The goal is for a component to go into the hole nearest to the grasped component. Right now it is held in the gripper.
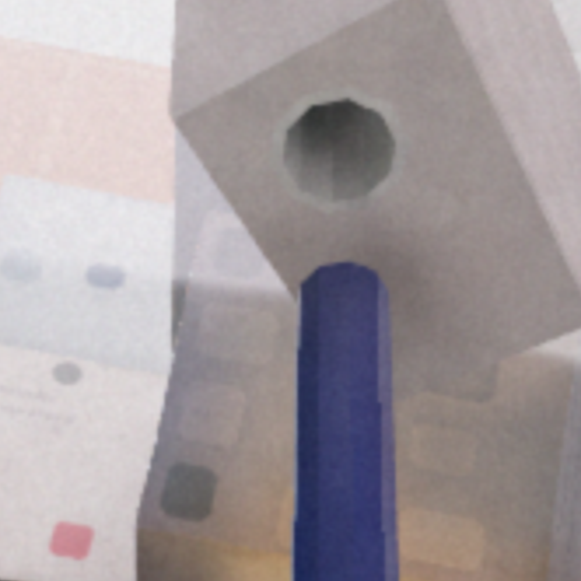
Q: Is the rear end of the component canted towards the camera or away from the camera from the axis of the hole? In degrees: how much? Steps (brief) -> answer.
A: If it were straight, the component would be seen about 43° from end-on
It's seen about 42° from end-on
Its rear end leans 43 - 42 = 1° towards the camera, so its leading end points away from the camera
Final answer: 1° towards

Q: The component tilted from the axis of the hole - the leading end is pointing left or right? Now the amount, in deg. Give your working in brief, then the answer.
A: Leading end at (342, 300)
20 mm back along its center line: (343, 487)
If it were straight, that would be at (340, 491)
The difference has a component of 3.0 px right
At about 12.41 px/mm, that's 3.0 / 12.41 = 0.2 mm
Its rear end leans asin(0.2 / 20) = 1° that way, so its leading end points left
Final answer: 1° left

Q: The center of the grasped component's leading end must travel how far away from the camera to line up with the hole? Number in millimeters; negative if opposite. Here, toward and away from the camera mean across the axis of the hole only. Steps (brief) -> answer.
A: Leading end at (342, 300), hole at (338, 152)
Gap along the axis ≈ 9.5 mm
Pushed straight in, it lands at (343, 216)
Its miss has a component of 64.0 px away from the camera
Scale that way ≈ 10.41 px/mm
Offset = 64.0 / 10.41 = 6.1 mm
Final answer: -6.1

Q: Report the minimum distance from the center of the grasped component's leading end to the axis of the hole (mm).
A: 6.2
